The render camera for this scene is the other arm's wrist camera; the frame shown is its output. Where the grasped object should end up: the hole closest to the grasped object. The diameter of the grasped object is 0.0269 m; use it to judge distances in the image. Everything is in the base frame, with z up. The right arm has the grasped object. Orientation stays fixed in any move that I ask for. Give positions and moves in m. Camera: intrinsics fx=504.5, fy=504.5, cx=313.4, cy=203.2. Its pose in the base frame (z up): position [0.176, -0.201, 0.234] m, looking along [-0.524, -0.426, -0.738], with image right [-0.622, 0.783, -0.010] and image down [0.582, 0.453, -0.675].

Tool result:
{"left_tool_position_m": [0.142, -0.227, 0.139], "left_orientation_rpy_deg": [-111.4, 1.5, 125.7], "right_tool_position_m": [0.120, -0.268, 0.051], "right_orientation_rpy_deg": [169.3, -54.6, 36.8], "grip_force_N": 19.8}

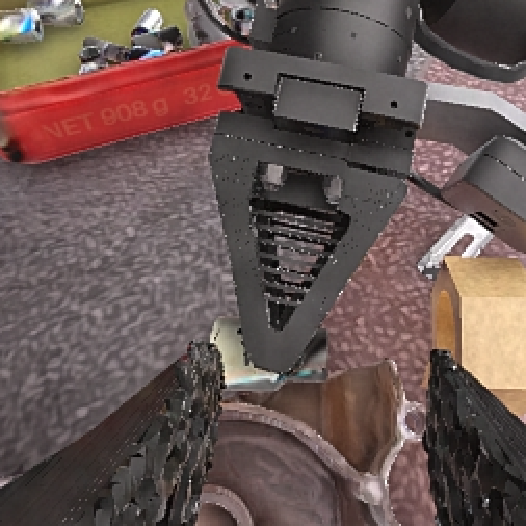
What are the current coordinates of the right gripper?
[0.120, -0.268, 0.051]
